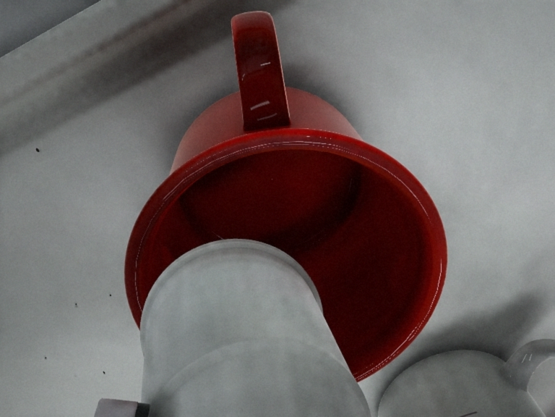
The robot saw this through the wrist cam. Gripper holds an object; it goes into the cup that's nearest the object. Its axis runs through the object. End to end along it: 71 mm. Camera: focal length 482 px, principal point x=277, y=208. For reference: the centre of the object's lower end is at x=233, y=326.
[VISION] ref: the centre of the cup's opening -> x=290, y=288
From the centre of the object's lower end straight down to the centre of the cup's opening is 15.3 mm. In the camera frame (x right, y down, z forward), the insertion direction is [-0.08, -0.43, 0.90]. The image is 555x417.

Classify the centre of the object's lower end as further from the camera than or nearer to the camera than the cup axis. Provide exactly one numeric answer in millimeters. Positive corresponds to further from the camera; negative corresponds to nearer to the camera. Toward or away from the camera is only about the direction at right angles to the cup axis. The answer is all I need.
-1.1

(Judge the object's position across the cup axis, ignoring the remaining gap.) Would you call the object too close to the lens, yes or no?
Yes

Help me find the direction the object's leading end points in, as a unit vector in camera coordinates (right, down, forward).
[-0.17, -0.17, 0.97]

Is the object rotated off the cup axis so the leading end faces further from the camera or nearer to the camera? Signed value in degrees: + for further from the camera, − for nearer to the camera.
15

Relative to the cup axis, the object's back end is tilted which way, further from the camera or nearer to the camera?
nearer

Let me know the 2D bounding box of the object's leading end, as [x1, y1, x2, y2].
[140, 238, 321, 408]

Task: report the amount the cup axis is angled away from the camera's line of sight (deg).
36 degrees

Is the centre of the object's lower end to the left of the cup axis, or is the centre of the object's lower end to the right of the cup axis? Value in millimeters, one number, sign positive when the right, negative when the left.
-15.9

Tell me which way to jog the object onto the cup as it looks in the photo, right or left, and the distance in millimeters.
Right, 15.9 millimeters

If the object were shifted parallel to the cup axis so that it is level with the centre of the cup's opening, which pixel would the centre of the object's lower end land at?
x=234, y=290

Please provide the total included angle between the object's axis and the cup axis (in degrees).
16 degrees
